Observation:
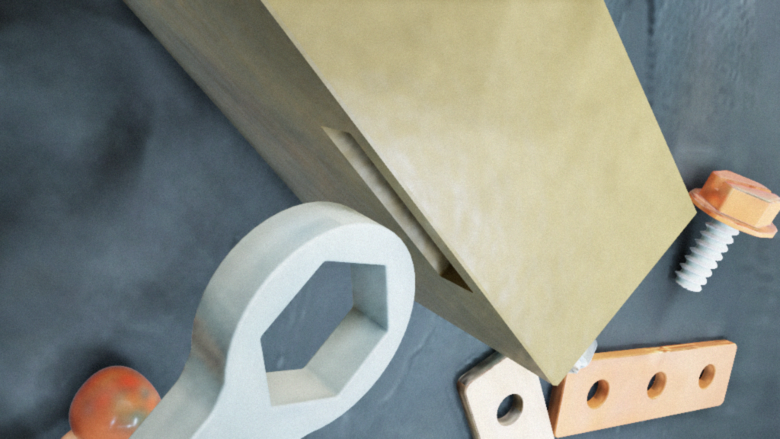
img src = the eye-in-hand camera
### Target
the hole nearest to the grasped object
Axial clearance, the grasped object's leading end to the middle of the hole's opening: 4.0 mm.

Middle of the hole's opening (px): x=400, y=213
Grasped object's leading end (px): x=384, y=231
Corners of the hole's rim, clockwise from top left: x=320, y=125, x=350, y=132, x=474, y=293, x=440, y=276
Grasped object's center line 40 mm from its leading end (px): x=223, y=431
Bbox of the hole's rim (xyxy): [320, 125, 474, 293]
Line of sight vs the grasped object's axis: 78°
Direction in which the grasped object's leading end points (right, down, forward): [0.61, -0.76, 0.22]
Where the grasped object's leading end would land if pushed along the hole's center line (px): x=400, y=214

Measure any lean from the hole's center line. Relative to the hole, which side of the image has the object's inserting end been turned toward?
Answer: Left

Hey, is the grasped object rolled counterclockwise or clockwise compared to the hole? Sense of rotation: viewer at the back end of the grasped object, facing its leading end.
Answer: Clockwise

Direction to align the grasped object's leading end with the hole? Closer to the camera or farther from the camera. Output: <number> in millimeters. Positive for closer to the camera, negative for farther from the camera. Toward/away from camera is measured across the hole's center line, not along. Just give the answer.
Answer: 0.5
